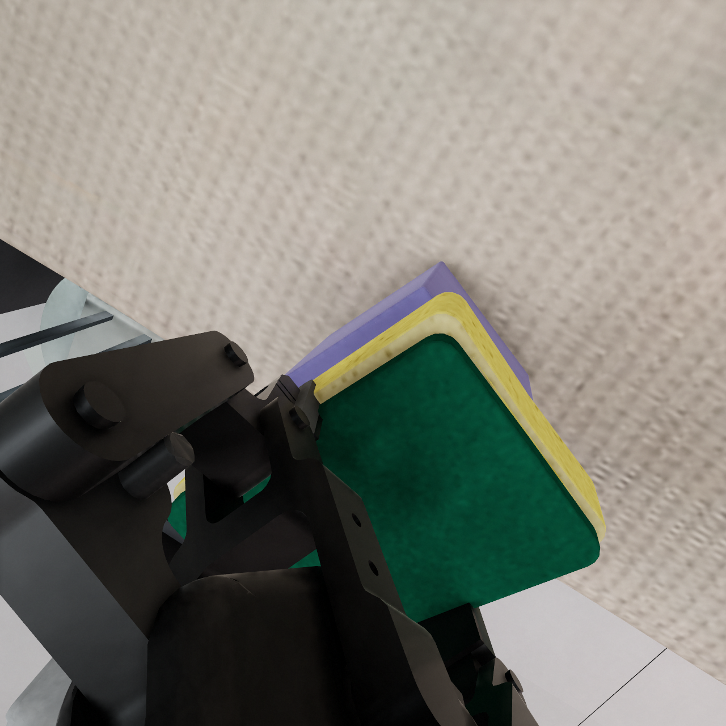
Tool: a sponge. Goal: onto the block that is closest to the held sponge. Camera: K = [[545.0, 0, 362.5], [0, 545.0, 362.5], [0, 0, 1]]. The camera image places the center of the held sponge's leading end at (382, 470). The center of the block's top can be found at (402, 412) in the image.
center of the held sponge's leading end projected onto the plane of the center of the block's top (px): (400, 423)
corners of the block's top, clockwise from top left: (272, 384), (429, 277), (542, 443), (378, 527)

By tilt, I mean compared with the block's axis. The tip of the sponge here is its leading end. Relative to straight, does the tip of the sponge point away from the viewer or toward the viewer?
toward

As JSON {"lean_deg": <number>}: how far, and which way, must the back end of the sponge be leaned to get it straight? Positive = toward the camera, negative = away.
{"lean_deg": 4}
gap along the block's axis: 36.9 mm
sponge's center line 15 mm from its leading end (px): (372, 499)
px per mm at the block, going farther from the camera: 2.5
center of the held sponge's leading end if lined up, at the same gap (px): (384, 457)

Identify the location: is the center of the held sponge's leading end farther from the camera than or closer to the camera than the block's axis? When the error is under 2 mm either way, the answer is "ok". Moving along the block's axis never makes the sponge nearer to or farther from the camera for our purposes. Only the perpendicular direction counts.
farther
